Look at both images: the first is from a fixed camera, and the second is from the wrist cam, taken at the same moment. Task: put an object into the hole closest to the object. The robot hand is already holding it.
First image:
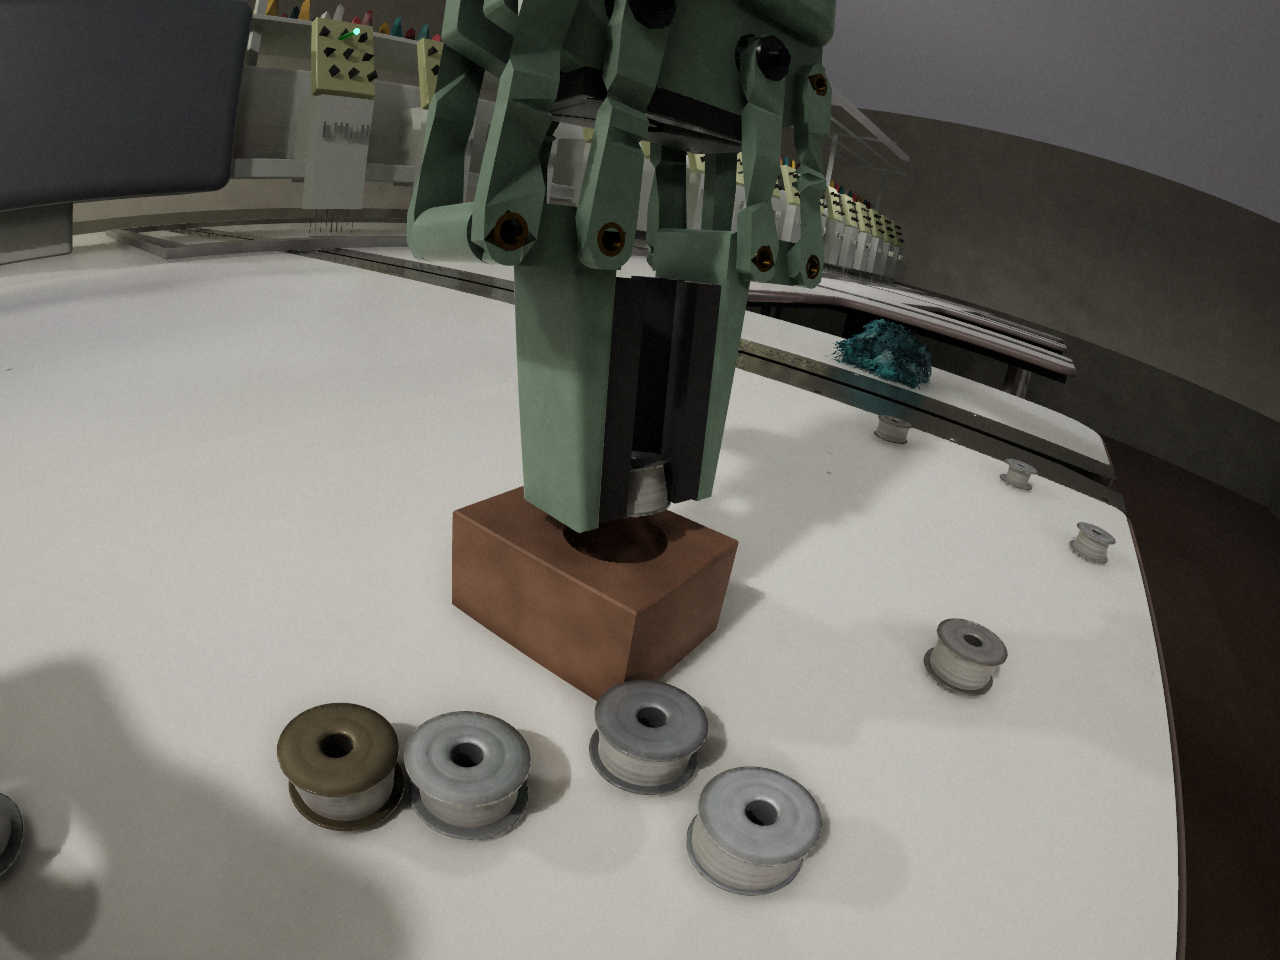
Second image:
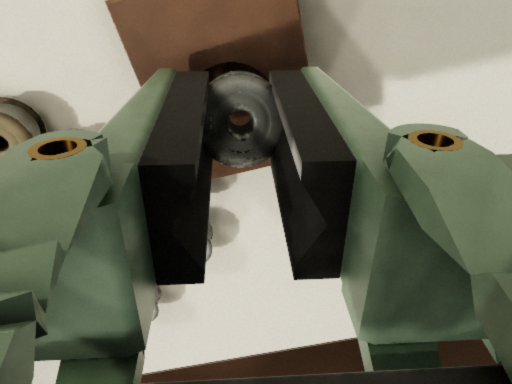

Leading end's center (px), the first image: (623, 508)
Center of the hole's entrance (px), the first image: (615, 535)
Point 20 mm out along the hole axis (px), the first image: (627, 455)
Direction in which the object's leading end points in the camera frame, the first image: [0.04, 0.98, 0.21]
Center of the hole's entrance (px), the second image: (232, 107)
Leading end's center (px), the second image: (239, 114)
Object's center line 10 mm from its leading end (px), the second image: (240, 121)
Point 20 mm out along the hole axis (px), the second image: (234, 142)
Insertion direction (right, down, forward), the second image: [-0.07, -0.58, 0.81]
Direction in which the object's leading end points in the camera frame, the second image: [-0.06, -0.34, 0.94]
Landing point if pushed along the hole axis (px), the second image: (238, 104)
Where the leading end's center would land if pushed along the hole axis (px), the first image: (619, 532)
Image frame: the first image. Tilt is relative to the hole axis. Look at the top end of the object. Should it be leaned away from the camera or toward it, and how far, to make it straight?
Toward the camera, 11 degrees
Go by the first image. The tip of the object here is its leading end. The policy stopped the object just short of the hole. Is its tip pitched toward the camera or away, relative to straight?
Its tip is pitched toward the camera.
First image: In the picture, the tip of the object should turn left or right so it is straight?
left
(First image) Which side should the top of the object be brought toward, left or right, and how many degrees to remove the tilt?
Right, 11°
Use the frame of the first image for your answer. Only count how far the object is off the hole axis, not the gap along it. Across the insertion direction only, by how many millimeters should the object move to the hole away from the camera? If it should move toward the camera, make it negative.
-2 mm
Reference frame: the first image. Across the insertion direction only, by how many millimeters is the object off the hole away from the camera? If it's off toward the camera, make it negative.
+2 mm
